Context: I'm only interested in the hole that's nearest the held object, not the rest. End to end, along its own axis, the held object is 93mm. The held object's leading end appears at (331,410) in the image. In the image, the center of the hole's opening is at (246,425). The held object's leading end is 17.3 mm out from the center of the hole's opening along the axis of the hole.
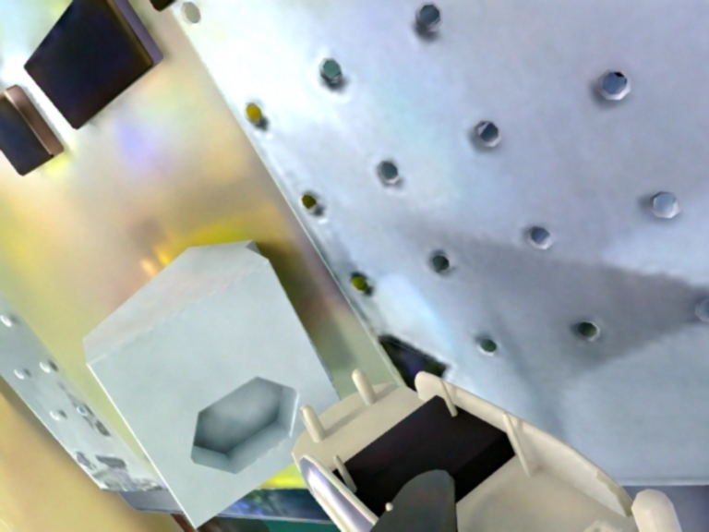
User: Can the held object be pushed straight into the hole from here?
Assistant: No. Swing the held object's rear end 3° left, pivoting on its leading end. Move the held object 15.2 mm left and 7.7 mm down in the image. Then push it straight in.
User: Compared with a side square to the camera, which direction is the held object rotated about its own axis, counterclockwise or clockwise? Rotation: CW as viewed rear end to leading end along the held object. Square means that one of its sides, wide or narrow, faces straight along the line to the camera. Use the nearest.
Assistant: Clockwise
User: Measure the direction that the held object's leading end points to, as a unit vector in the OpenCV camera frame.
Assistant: [-0.44, -0.13, 0.89]
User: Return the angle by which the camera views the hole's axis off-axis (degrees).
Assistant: 26°
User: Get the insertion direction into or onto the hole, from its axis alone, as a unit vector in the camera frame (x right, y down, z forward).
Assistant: [-0.40, -0.15, 0.91]
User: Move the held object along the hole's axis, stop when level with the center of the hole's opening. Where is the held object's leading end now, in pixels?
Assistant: (306,386)
